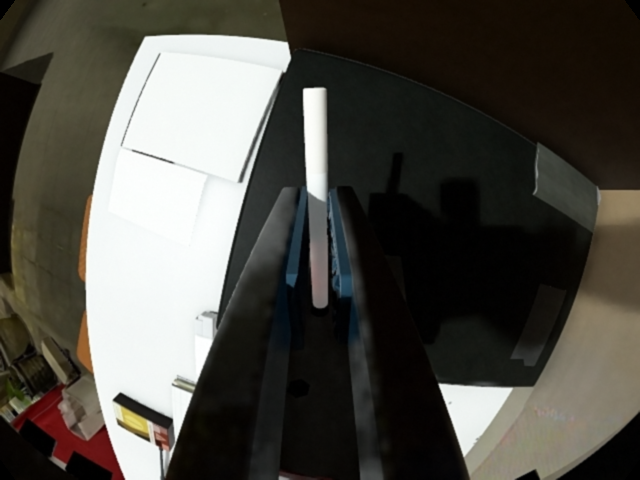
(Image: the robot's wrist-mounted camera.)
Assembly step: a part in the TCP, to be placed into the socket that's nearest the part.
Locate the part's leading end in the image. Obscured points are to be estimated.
[320, 303]

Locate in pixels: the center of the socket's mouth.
[319, 310]

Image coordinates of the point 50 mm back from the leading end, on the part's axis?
[317, 203]

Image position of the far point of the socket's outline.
[319, 303]

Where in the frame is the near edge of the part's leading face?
[320, 309]

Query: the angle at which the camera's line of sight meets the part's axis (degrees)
42°

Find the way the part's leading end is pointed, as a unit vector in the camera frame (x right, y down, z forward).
[0.02, 0.82, 0.57]

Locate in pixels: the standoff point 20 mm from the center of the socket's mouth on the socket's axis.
[319, 275]

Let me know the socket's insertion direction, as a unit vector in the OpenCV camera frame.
[0.01, 0.87, 0.50]

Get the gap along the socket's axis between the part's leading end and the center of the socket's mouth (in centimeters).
0.2 cm

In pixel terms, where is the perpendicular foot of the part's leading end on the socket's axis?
[319, 306]

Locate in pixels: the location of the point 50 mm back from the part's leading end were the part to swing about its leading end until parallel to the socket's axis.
[318, 198]

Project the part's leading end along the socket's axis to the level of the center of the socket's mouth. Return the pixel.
[320, 306]

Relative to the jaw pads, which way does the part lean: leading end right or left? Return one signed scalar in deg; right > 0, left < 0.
0

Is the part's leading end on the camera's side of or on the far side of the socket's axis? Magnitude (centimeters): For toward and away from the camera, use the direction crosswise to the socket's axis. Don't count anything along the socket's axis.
far side, 0.2 cm

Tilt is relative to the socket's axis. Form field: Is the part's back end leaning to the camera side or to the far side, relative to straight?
The back end leans 5° to the camera side.

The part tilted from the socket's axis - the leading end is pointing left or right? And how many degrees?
0°

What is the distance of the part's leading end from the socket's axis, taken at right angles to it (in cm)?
0.2 cm
